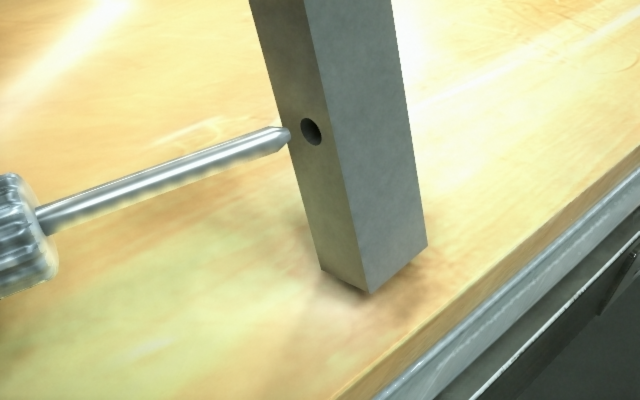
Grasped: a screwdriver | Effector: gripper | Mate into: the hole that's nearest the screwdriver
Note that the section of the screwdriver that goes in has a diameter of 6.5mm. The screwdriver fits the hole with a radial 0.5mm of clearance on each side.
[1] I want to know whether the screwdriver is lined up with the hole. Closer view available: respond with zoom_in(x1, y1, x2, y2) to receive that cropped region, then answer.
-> zoom_in(120, 0, 350, 230)
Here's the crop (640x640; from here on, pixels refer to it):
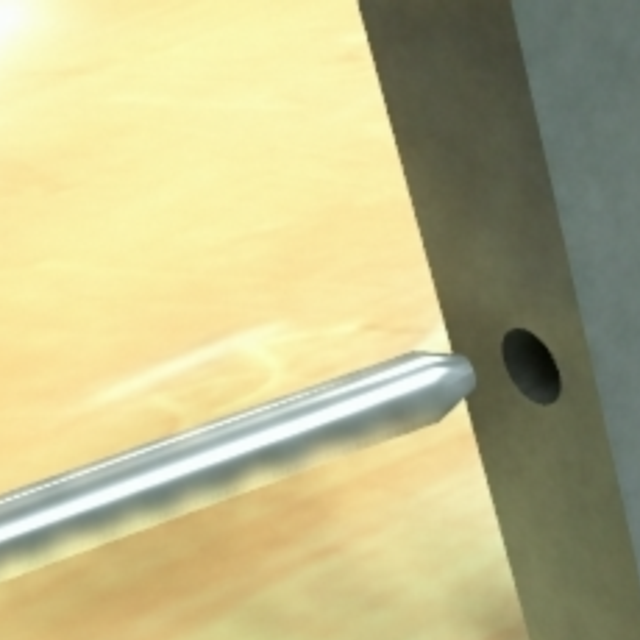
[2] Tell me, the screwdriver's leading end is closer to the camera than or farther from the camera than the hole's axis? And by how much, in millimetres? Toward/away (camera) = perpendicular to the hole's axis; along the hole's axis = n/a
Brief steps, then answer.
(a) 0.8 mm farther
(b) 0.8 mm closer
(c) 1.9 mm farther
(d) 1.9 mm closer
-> Leading end at (468, 371), hole at (531, 367)
Gap along the axis ≈ 7.0 mm
Pushed straight in, it lands at (528, 337)
Its miss has a component of 12.0 px closer to the camera
Scale that way ≈ 6.36 px/mm
Offset = 12.0 / 6.36 = 1.9 mm
Final answer: d
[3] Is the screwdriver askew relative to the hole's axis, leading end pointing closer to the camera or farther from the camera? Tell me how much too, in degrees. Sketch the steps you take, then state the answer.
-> If it were straight, the screwdriver would be seen about 58° from end-on
It's seen about 75° from end-on
Its rear end leans 75 - 58 = 17° farther from the camera, so its leading end points closer to the camera
Final answer: closer, 17 deg
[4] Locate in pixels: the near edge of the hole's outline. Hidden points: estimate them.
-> (552, 355)
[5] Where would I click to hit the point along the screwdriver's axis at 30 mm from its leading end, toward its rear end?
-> (127, 490)
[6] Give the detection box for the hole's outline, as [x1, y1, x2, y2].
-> [501, 328, 560, 405]
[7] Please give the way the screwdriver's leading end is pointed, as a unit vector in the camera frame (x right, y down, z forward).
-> [0.90, -0.35, 0.28]
